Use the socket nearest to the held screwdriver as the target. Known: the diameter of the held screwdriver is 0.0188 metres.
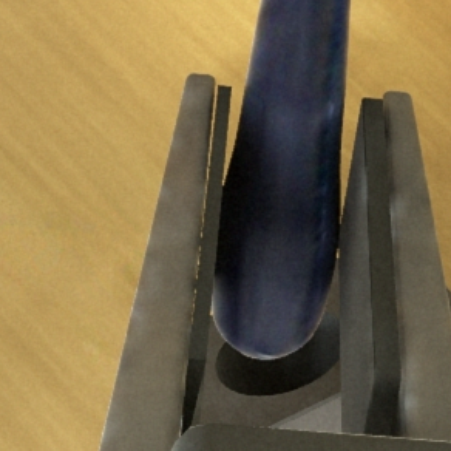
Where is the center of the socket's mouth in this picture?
(281, 350)
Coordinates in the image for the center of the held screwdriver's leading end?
(263, 341)
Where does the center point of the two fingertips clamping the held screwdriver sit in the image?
(289, 163)
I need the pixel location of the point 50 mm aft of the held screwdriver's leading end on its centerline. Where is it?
(293, 49)
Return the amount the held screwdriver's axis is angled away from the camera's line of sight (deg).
52°
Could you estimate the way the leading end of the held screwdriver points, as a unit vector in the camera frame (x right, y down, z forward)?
[-0.10, 0.92, 0.37]
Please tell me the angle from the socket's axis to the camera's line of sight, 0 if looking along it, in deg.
55°
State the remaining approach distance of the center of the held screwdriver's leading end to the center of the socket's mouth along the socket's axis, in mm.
12 mm
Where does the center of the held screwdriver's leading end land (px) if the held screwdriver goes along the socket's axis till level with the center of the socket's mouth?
(281, 403)
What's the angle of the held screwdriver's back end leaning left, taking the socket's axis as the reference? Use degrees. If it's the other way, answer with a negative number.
-18
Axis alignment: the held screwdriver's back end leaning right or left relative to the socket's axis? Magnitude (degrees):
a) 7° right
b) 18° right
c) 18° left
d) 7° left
b
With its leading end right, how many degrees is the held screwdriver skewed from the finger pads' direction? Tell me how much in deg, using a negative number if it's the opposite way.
1
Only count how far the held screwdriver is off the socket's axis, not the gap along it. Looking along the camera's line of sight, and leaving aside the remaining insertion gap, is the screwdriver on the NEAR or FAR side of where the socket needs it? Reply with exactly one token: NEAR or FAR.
NEAR
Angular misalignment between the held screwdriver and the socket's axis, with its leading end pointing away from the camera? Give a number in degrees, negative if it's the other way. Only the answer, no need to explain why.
6
